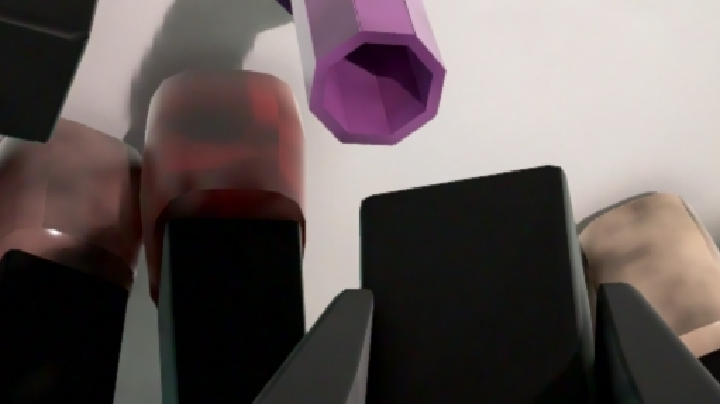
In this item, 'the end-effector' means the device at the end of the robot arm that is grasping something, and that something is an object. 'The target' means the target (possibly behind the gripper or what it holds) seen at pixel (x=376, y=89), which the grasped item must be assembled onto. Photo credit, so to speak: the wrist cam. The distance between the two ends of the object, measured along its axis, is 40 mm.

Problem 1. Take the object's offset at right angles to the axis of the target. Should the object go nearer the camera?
Yes
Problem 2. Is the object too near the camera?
No
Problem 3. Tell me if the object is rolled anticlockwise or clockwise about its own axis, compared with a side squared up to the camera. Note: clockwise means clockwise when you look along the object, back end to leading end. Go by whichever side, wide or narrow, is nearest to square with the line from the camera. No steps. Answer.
anticlockwise
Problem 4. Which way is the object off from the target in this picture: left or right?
right
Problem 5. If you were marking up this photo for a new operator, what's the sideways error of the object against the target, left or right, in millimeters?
Right, 5.1 mm
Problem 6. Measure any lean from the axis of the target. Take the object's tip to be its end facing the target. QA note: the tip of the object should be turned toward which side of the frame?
Left
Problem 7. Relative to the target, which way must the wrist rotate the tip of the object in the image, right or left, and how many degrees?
Left, 9 degrees
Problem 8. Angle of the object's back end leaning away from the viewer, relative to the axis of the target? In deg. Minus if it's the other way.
-3
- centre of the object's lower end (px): [478, 261]
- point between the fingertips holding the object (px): [486, 339]
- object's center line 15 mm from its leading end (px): [484, 373]
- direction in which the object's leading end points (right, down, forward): [-0.07, -0.46, 0.89]
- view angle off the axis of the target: 33 degrees
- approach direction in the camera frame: [-0.23, -0.47, 0.86]
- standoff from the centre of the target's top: 22.3 mm
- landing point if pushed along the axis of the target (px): [438, 133]
